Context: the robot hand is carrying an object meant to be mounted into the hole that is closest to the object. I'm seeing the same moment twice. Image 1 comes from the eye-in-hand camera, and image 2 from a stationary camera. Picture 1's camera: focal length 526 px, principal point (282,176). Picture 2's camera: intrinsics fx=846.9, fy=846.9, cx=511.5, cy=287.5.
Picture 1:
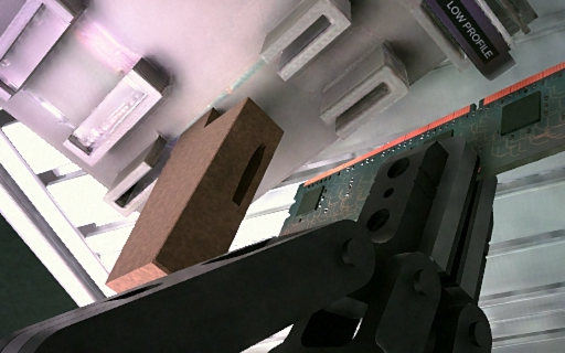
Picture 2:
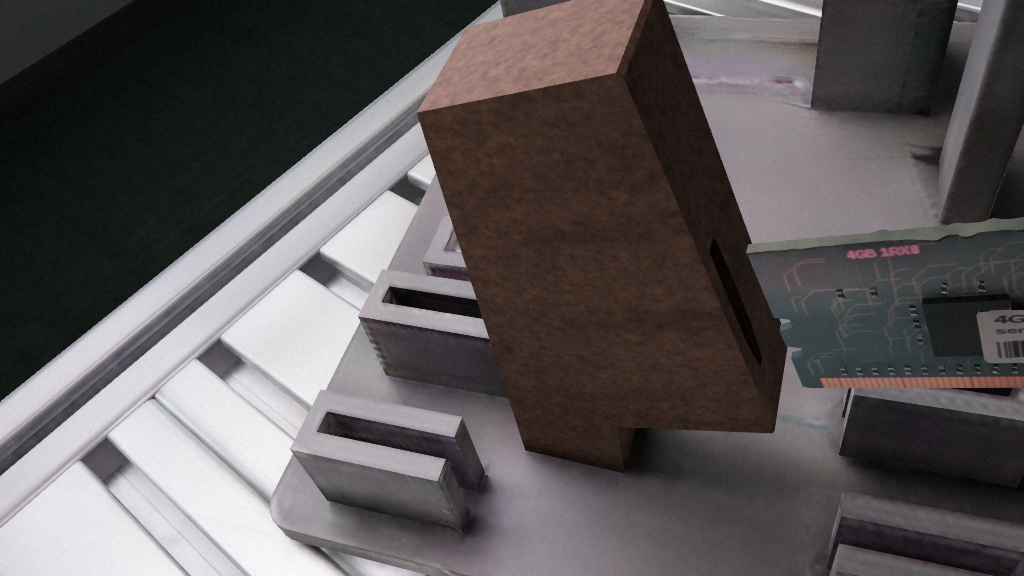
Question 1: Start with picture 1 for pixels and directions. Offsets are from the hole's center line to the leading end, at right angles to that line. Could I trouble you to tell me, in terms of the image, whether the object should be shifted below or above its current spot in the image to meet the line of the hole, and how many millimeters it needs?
Above, 21 mm
